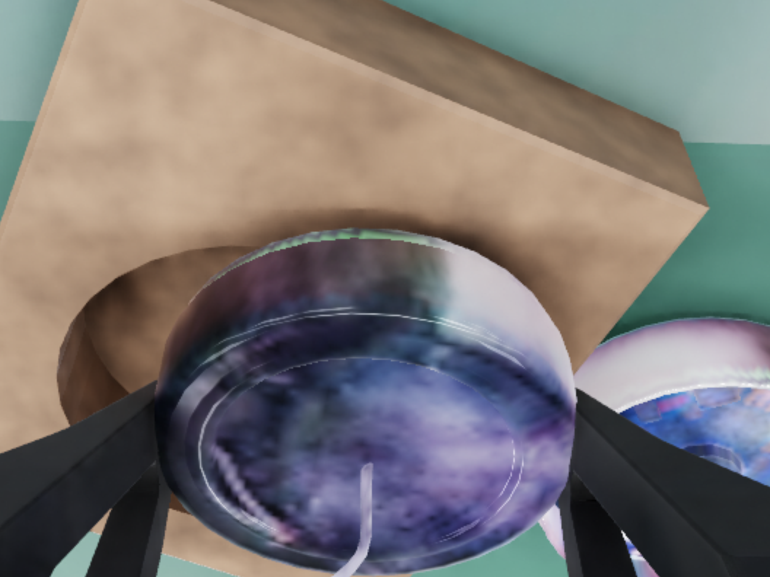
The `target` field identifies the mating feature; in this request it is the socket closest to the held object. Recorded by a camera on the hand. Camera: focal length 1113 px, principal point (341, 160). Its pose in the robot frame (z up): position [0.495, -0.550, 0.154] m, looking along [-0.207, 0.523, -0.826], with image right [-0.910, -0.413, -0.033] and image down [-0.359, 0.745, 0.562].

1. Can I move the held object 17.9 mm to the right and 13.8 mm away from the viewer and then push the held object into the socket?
Not yet. That move goes the wrong way. Swing the held object's tail end 3.4 deg toward the viewer, pivoting on its leading end. Shift the held object 17.9 mm to the left and 13.8 mm away from the viewer. Then slide it straight in.

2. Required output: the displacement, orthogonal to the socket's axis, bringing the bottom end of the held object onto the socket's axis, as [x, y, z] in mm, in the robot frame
[12.0, 19.1, 0.0]

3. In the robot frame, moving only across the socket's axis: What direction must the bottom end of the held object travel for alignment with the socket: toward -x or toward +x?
+x

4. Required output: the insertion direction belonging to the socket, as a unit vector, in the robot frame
[0.00, 0.00, -1.00]
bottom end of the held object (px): (365, 372)
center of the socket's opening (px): (254, 400)
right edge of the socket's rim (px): (451, 415)
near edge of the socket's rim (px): (260, 246)
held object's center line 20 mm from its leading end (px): (363, 477)
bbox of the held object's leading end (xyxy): [171, 227, 560, 490]
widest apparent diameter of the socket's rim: 396 px
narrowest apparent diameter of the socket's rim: 277 px
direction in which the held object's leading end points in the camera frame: [0.03, -0.61, 0.79]
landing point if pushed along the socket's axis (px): (365, 349)
